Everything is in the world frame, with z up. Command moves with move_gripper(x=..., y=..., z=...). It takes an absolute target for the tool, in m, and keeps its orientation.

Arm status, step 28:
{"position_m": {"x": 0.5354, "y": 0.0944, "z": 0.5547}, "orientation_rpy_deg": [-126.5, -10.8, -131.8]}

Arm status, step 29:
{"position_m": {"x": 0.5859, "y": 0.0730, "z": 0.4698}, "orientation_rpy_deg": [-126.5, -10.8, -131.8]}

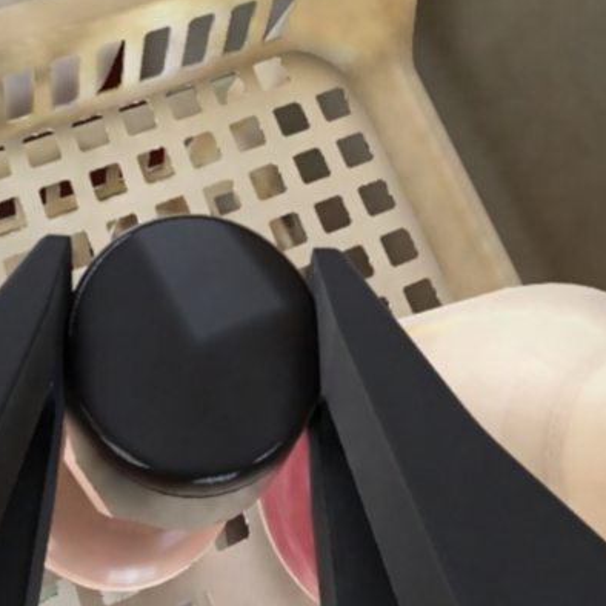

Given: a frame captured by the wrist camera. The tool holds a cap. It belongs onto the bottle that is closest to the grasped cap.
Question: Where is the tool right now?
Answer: {"x": 0.5859, "y": 0.0730, "z": 0.4698}

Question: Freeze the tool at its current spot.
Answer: move_gripper(x=0.5859, y=0.0730, z=0.4698)

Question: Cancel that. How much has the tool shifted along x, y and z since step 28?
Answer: {"x": 0.0505, "y": -0.0214, "z": -0.0849}
